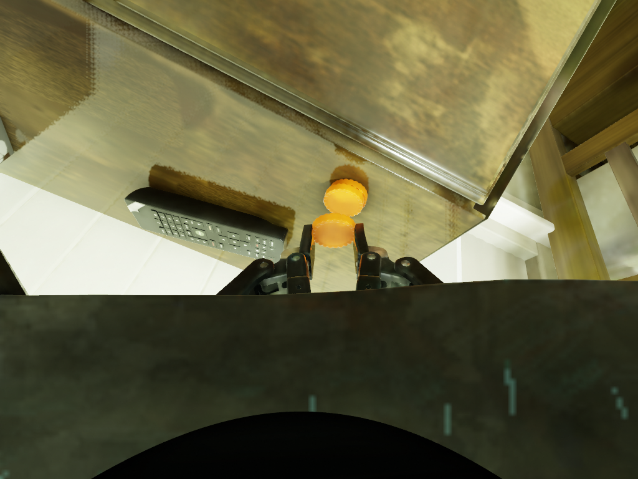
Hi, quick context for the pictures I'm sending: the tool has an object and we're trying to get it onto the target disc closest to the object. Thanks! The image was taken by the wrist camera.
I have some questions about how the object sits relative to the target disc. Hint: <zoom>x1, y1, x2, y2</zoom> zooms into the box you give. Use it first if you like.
<zoom>290, 140, 400, 250</zoom>
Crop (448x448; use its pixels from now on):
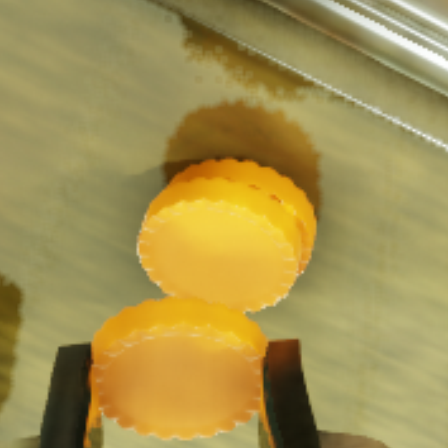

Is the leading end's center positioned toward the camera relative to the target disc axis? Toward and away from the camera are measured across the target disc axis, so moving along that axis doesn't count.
yes

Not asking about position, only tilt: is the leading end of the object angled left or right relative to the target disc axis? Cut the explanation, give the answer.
left

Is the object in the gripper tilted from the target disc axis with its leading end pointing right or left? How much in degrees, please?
left, 12°

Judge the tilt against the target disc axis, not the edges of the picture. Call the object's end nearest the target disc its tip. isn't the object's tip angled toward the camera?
no

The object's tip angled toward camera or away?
away

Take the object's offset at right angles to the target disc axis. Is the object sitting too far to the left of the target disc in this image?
Yes

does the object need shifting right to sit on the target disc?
yes

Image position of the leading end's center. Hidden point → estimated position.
[179, 356]

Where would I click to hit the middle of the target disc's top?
[216, 261]

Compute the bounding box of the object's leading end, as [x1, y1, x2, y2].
[89, 294, 270, 411]

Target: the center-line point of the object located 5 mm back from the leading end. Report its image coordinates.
[179, 378]

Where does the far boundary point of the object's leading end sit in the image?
[166, 410]

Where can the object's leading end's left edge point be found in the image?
[89, 346]

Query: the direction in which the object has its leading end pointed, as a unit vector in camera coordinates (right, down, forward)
[0.03, -0.79, 0.61]

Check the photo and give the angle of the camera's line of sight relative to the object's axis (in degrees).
50°

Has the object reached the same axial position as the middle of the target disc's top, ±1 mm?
no

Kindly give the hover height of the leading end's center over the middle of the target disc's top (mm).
30.6 mm

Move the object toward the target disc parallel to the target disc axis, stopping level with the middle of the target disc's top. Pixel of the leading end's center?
[213, 233]

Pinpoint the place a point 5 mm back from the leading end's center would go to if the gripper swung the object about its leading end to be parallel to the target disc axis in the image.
[173, 378]

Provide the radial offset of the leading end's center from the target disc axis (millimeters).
7.7 mm
